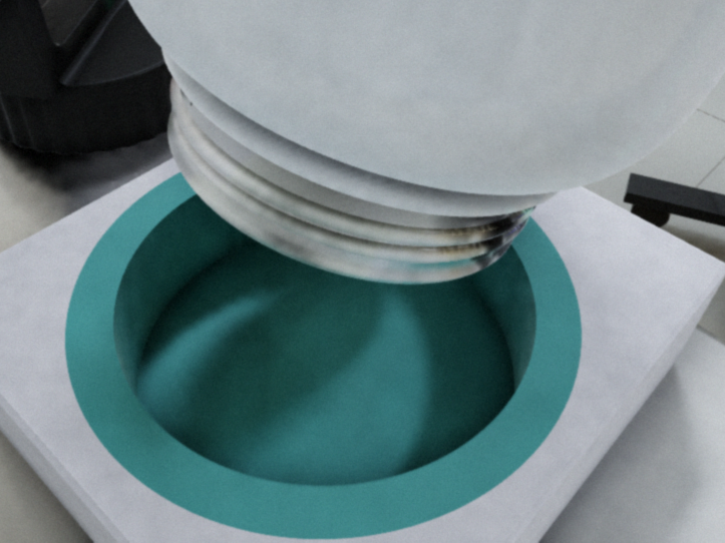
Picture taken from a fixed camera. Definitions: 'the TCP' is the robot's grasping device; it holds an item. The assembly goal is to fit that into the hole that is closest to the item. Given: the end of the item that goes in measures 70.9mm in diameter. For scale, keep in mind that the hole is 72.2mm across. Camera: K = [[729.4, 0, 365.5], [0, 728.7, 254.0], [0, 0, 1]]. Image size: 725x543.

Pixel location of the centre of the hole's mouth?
(327, 290)

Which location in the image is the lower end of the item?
(348, 166)

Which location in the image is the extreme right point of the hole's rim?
(532, 292)

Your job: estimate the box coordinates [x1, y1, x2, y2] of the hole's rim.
[114, 159, 535, 485]

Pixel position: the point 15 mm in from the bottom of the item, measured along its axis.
(374, 91)

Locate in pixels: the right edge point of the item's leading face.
(510, 207)

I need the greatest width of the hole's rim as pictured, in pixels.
422

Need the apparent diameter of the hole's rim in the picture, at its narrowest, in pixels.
325

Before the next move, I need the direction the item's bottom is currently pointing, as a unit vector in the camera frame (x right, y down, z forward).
[-0.30, 0.75, 0.59]

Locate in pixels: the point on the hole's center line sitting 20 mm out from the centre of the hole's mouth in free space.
(327, 206)

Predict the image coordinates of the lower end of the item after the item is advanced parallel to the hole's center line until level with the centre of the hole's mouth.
(347, 221)

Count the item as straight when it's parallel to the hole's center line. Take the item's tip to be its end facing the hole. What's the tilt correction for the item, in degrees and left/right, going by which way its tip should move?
16° right

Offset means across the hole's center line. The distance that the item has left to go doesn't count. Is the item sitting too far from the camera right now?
Yes

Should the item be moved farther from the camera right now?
No

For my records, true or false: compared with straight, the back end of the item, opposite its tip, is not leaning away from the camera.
False

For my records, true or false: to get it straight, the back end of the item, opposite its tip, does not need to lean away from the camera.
True

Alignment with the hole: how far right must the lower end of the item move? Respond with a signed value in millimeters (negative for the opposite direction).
-3.4

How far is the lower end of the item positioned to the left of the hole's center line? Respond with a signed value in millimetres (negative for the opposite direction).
-3.4

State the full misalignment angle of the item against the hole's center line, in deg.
18
